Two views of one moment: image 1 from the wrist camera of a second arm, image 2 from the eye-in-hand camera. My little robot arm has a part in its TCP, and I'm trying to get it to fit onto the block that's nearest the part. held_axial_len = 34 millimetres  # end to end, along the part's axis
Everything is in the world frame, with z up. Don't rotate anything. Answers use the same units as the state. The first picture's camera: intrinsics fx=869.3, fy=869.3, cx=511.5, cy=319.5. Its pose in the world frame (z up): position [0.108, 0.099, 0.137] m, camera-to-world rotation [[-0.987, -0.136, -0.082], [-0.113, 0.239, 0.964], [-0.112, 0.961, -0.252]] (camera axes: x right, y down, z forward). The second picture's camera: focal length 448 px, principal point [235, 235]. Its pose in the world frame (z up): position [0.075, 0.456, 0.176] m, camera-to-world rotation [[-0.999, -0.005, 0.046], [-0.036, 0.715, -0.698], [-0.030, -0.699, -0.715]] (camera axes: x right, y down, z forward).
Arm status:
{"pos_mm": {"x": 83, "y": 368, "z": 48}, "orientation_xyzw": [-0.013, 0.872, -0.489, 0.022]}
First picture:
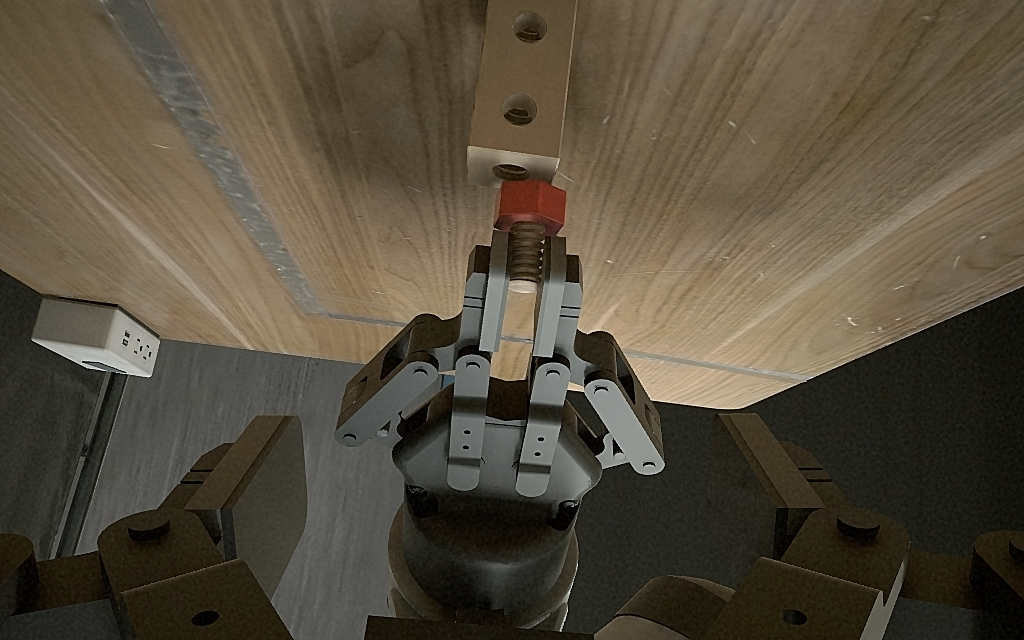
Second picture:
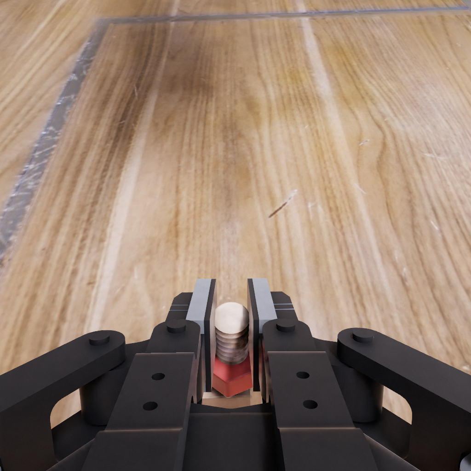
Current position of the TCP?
{"x": 83, "y": 368, "z": 48}

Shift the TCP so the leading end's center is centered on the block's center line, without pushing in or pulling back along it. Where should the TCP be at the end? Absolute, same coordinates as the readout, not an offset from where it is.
{"x": 91, "y": 364, "z": 48}
